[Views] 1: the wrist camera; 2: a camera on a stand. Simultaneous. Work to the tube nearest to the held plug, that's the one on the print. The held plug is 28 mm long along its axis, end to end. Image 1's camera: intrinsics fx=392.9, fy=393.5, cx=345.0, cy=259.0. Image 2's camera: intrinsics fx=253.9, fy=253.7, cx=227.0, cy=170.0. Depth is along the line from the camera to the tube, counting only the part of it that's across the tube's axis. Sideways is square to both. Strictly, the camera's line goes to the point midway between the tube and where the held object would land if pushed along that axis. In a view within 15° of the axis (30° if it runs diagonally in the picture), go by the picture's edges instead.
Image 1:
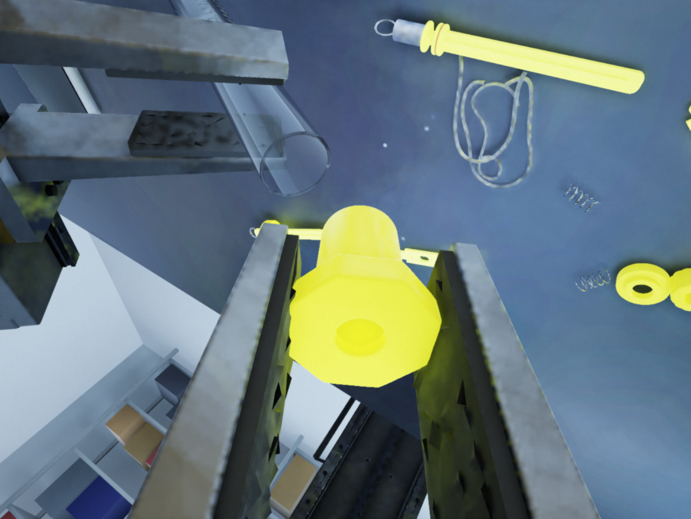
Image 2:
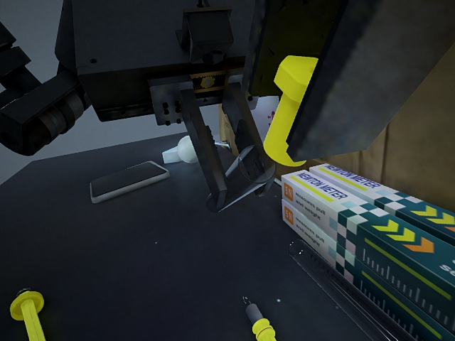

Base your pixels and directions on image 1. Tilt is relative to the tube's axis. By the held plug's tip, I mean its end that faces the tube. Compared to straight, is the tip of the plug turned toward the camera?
No
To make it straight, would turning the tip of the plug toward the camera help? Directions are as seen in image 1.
Yes
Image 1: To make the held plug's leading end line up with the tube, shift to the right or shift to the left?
left
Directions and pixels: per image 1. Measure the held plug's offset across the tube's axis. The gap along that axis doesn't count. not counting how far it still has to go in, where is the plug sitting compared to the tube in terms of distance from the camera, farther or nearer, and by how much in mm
farther, 1.7 mm
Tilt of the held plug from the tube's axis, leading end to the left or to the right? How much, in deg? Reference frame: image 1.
right, 18°
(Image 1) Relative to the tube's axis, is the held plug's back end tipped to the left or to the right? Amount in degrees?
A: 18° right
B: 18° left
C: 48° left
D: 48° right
B
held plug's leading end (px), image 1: [359, 238]
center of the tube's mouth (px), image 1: [296, 167]
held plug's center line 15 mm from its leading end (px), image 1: [359, 283]
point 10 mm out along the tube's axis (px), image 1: [312, 190]
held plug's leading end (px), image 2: [284, 151]
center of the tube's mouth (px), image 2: [257, 163]
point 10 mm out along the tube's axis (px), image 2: [264, 157]
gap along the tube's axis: 28.3 mm
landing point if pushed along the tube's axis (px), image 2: [260, 170]
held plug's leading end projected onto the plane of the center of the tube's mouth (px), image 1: [309, 164]
